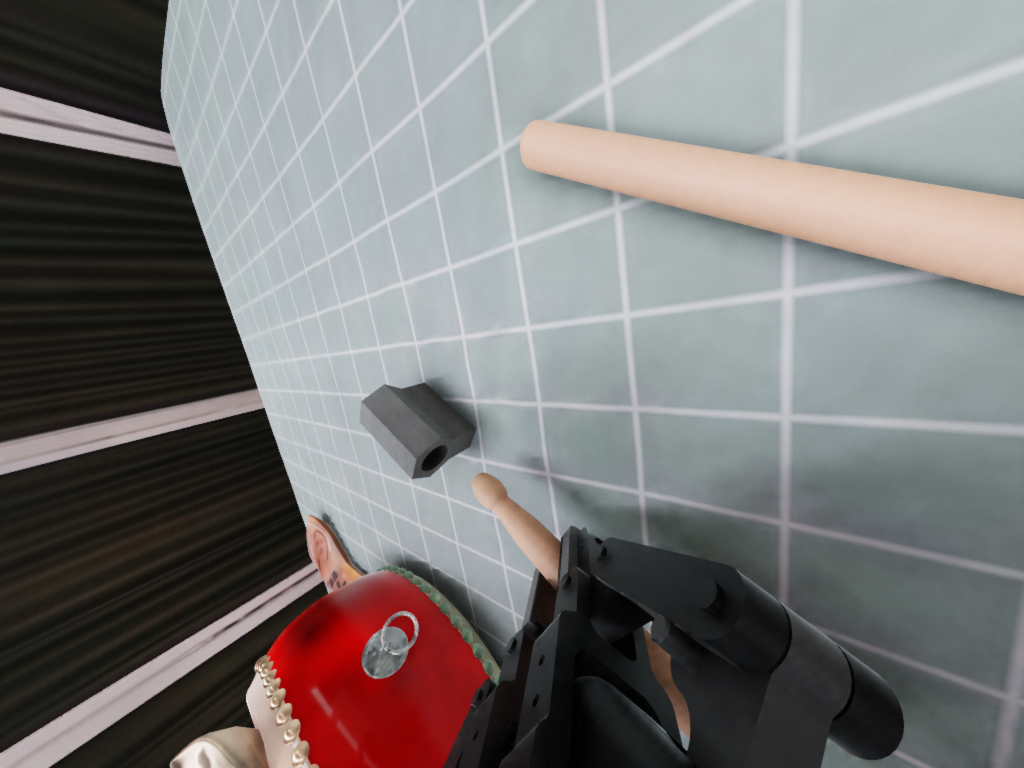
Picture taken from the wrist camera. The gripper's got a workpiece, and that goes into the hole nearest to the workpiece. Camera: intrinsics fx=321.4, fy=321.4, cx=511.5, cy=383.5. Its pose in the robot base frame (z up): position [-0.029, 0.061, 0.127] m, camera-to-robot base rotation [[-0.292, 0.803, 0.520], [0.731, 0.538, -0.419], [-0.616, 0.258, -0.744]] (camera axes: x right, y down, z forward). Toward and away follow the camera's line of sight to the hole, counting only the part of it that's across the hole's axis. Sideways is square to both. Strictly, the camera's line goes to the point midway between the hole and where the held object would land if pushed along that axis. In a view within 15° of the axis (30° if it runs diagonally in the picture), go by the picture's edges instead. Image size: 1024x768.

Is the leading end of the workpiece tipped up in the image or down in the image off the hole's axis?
up

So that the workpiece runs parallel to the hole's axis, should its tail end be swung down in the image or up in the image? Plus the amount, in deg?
up, 3°

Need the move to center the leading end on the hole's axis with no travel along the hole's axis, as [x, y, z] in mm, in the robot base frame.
[12.2, 0.0, 1.1]

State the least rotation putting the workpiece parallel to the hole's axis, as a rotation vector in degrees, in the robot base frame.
[-2, 0, 2]

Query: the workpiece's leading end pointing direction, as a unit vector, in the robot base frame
[-0.04, -1.00, -0.03]

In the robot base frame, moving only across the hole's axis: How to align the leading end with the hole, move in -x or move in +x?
+x

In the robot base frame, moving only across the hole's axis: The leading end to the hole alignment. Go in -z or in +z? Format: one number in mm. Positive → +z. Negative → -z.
+1

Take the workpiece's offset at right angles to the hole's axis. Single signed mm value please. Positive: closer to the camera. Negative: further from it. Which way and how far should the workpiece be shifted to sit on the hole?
-9

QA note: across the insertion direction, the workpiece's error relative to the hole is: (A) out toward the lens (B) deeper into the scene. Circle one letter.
A

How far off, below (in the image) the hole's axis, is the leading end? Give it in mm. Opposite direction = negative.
-8
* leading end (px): (476, 476)
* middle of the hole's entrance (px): (434, 458)
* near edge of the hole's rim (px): (429, 453)
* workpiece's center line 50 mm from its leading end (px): (550, 556)
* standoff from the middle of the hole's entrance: 29 mm
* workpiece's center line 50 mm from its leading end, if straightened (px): (554, 551)
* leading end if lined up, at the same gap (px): (469, 493)
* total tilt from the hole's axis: 3°
